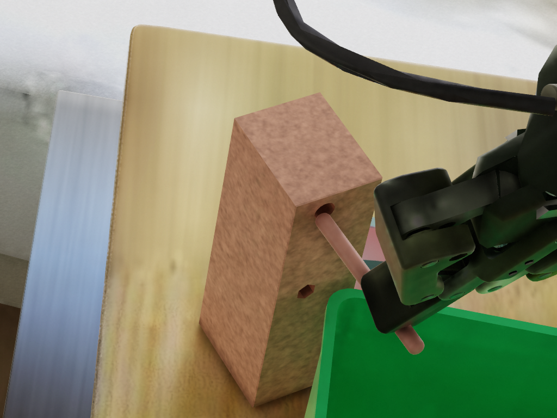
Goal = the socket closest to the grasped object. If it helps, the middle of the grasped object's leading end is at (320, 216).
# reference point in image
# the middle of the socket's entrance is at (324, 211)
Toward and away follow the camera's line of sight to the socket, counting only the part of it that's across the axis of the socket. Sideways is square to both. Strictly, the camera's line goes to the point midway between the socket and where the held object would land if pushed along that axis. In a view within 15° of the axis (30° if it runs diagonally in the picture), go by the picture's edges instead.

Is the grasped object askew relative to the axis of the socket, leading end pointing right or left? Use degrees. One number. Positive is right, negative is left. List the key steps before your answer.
Leading end at (320, 216)
50 mm back along its center line: (394, 317)
If it were straight, that would be at (392, 318)
The difference has a component of 2.8 px right
At about 2.92 px/mm, that's 2.8 / 2.92 = 1.0 mm
Its rear end leans asin(1.0 / 50) = 1° that way, so its leading end points left
So: -1
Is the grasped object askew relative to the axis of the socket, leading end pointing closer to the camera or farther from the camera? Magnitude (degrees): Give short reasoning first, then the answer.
If it were straight, the grasped object would be seen about 59° from end-on
It's seen about 59° from end-on
Its rear end leans 59 - 59 = 0°
So: 0 deg
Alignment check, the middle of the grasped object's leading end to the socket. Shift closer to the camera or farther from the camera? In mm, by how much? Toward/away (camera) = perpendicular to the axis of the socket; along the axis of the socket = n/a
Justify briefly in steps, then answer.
Leading end at (320, 216), socket at (324, 211)
Gap along the axis ≈ 1.5 mm
Pushed straight in, it lands at (318, 213)
Its miss has a component of 1.7 px closer to the camera
Scale that way ≈ 1.47 px/mm
Offset = 1.7 / 1.47 = 1.2 mm
So: 1.2 mm farther
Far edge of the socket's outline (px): (328, 216)
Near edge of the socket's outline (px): (321, 206)
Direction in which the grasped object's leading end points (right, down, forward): [-0.50, -0.69, 0.52]
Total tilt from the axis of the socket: 1 deg
